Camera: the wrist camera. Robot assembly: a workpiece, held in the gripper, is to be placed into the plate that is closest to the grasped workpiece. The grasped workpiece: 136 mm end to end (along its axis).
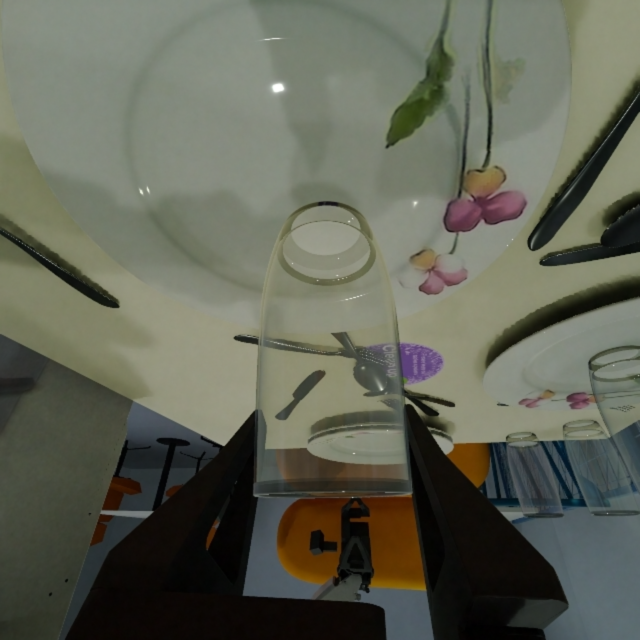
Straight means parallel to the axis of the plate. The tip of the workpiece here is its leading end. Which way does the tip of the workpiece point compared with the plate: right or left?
Left
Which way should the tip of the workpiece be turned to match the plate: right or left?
Right
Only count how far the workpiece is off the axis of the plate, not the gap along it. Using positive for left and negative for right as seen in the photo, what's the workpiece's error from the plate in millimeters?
-18.6 mm
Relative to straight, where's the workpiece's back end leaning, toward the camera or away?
It's leaning away from the camera.
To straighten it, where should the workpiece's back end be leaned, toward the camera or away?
It should be leaned toward the camera.
